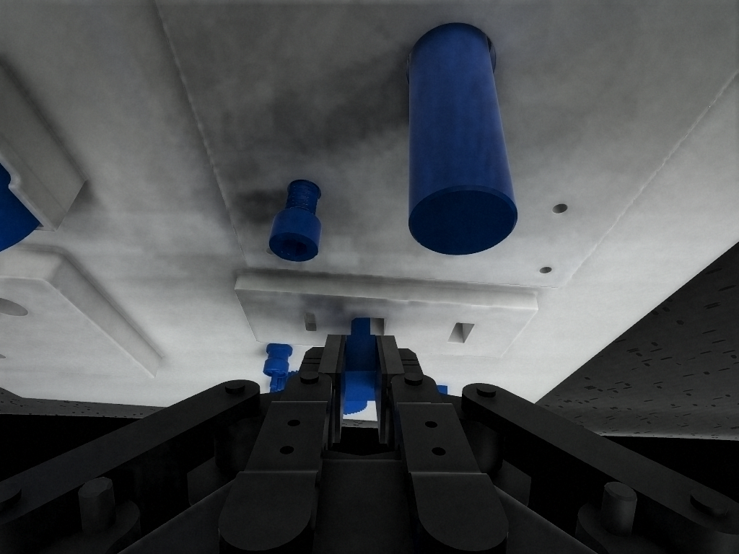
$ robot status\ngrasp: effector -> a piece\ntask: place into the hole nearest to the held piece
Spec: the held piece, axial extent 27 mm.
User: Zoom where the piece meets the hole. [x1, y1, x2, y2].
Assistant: [300, 270, 450, 420]
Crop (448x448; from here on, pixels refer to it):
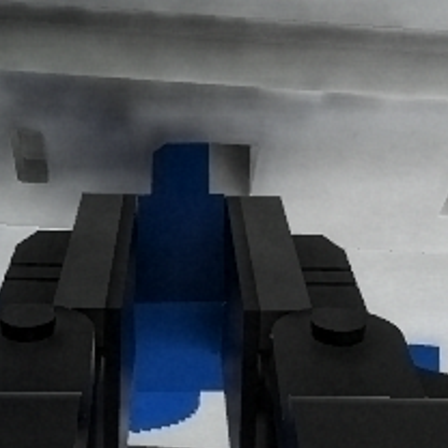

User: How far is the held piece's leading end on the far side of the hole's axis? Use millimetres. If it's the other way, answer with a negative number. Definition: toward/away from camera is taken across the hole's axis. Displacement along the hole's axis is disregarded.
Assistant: -3.1

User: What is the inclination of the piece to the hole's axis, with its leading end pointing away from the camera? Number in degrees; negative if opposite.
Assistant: 13

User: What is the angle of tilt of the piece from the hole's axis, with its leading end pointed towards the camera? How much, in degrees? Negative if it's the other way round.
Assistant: -13

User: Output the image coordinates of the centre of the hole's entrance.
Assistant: (219, 174)

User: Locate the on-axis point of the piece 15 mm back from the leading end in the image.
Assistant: (180, 270)

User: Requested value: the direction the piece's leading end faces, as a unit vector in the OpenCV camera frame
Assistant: [-0.01, -0.70, 0.71]

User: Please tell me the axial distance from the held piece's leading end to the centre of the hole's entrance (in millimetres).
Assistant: 3.0

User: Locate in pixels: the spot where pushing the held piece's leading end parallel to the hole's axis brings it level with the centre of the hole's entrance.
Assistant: (182, 162)
